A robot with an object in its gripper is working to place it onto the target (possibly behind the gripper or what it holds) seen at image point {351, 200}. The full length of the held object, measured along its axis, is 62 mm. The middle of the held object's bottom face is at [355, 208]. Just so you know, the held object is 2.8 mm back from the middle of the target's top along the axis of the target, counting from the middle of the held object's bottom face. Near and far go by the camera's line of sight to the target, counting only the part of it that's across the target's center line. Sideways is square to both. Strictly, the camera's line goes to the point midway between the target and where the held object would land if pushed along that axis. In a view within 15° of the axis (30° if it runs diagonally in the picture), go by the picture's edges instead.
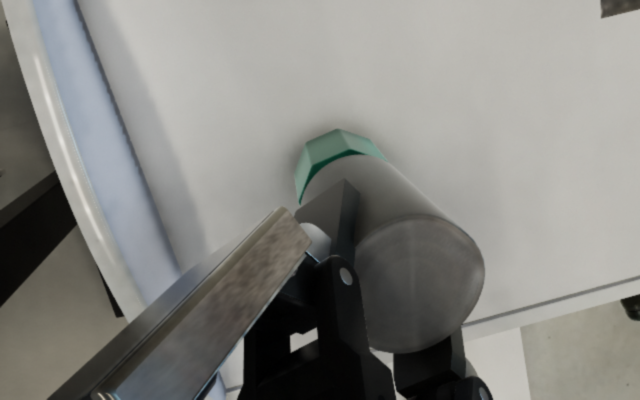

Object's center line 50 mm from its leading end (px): [396, 268]
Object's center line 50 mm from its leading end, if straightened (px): [380, 265]
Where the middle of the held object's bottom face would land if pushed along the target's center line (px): [354, 205]
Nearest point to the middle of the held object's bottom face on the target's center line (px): [352, 202]
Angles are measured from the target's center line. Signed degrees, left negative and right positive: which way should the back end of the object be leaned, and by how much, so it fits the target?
-5°
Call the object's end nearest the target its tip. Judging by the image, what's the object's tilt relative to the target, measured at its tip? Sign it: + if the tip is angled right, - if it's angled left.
-5°
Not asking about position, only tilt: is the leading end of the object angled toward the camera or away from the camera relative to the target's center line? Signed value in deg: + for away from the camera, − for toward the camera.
-4
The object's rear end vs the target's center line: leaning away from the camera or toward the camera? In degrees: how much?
Away, 4 degrees
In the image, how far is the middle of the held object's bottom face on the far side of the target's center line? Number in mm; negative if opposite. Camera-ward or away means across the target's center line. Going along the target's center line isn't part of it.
+2.6
